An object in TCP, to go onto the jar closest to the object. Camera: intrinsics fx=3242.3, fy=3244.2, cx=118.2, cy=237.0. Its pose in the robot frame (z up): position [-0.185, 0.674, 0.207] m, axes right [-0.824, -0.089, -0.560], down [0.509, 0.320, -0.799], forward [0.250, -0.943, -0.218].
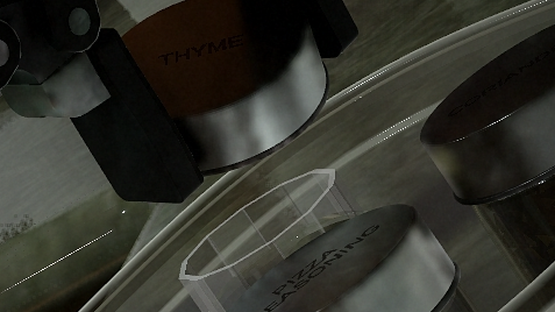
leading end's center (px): [221, 109]
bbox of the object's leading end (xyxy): [114, 42, 329, 179]
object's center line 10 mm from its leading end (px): [207, 69]
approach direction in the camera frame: [0.56, 0.80, 0.22]
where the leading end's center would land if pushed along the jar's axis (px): [283, 200]
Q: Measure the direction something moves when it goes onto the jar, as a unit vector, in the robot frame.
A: [0.00, 0.00, -1.00]
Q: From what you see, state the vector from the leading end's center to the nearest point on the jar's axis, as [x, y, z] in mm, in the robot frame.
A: [6.2, 4.5, 0.0]
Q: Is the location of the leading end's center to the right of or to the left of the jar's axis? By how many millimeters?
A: 7.0 mm right
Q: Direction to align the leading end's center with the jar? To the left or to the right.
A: left
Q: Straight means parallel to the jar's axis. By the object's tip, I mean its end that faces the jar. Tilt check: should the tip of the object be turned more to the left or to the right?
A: right
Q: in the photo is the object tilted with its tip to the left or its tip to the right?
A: left
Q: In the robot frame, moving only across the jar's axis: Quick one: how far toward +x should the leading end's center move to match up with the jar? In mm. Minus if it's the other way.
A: 6.2
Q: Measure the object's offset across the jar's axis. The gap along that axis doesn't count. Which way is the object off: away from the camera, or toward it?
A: away
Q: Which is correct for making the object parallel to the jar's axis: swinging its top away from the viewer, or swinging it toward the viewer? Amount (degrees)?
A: 22° away
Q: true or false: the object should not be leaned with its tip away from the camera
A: true
